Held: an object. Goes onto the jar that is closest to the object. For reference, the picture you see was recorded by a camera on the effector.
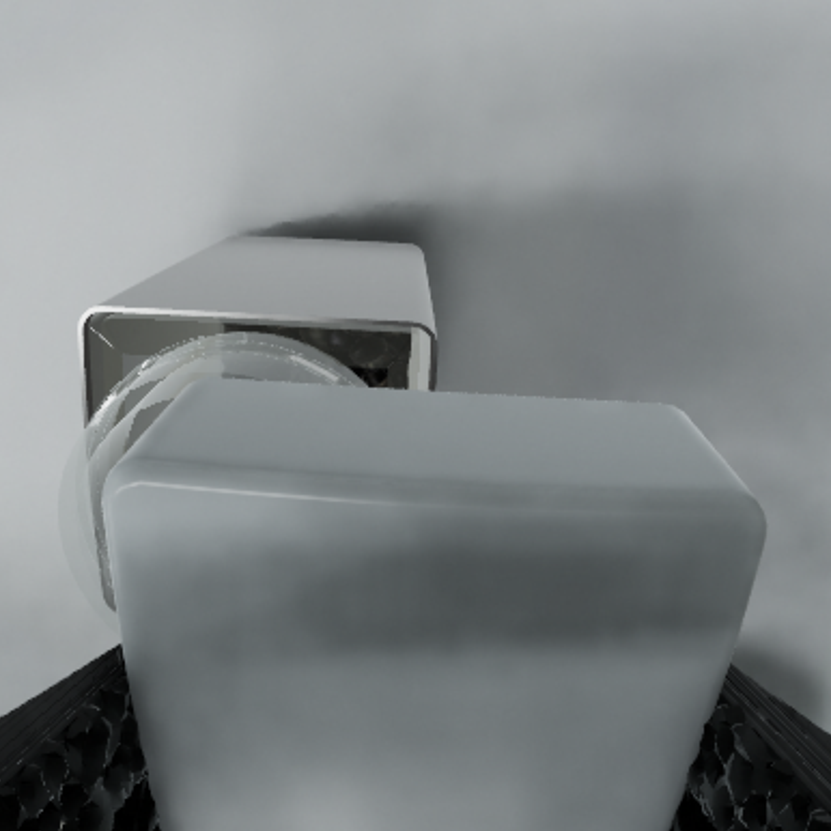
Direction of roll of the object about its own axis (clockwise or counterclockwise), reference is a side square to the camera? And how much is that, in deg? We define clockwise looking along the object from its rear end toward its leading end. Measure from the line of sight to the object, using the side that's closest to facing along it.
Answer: 2.8 deg clockwise

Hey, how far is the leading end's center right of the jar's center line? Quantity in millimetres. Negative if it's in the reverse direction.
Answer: +27.5

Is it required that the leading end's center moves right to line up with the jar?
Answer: No

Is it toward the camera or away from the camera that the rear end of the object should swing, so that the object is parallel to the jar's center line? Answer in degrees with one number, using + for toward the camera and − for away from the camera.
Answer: +1.5

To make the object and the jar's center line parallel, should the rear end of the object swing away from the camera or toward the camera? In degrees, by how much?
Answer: 1.5 deg toward

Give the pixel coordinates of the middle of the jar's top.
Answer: [225, 547]

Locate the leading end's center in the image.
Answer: [423, 615]

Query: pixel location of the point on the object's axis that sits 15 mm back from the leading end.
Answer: [422, 693]

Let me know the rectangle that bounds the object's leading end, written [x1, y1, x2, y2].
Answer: [175, 373, 698, 776]

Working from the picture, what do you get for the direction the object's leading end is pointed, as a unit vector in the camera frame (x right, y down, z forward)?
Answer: [0.01, -0.28, 0.96]

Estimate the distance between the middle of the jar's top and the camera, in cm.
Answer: 11.3 cm

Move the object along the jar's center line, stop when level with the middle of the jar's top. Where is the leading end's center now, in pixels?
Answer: [421, 558]
